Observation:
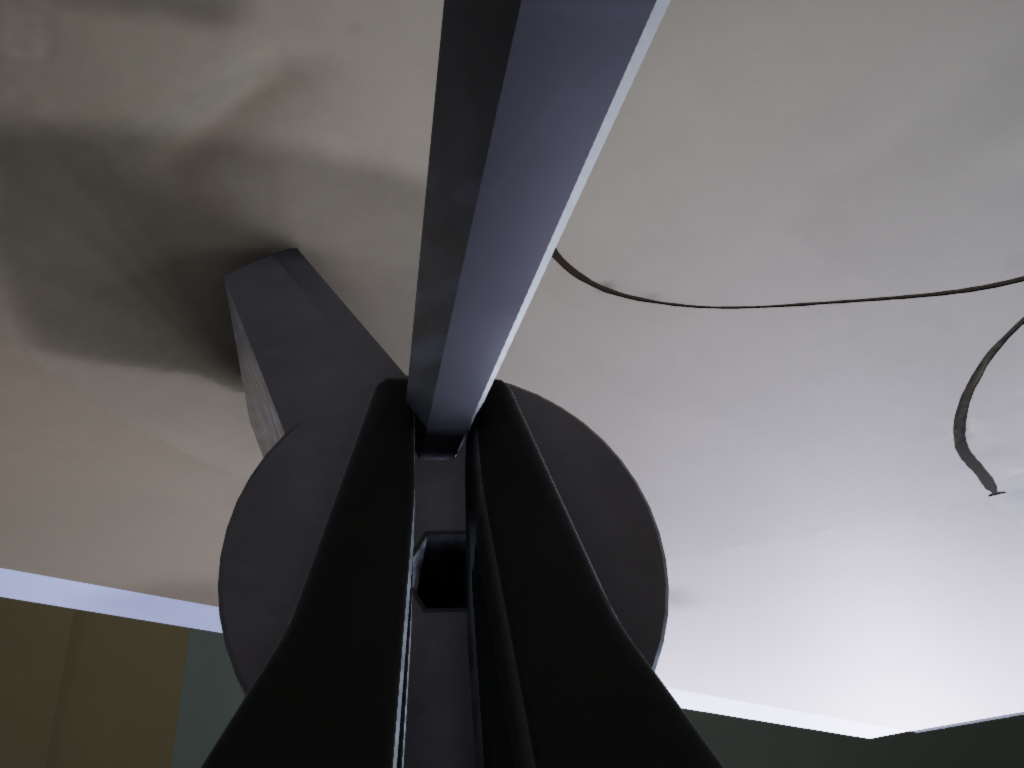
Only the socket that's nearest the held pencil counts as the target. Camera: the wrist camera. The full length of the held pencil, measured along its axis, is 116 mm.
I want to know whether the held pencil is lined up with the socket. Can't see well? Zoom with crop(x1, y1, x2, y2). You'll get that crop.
crop(150, 190, 650, 690)
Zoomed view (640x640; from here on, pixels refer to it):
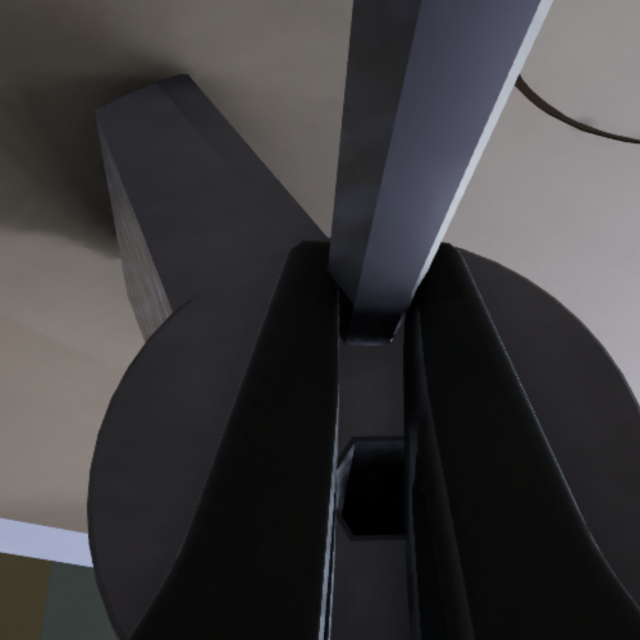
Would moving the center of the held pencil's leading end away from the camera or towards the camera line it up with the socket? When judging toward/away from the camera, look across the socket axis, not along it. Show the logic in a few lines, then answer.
Leading end at [366, 309], socket at [383, 487]
Gap along the axis ≈ 27.8 mm
Pushed straight in, it lands at [347, 427]
Its miss has a component of 51.5 px away from the camera
Scale that way ≈ 9.74 px/mm
Offset = 51.5 / 9.74 = 5.3 mm
So: Towards
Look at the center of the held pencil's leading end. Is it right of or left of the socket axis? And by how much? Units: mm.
Left, 4.7 mm
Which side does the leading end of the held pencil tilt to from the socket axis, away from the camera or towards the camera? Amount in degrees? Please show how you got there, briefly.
If it were straight, the held pencil would be seen about 25° from end-on
It's seen about 9° from end-on
Its rear end leans 25 - 9 = 16° towards the camera, so its leading end points away from the camera
So: Away, 16 degrees
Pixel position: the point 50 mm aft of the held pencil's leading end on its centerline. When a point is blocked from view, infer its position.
[413, 144]
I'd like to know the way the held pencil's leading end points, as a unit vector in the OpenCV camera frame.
[-0.11, 0.20, 0.97]
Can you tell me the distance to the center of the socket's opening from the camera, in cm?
14.2 cm
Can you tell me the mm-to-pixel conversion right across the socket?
10.3
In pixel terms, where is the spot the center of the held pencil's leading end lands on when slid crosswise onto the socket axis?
[411, 379]
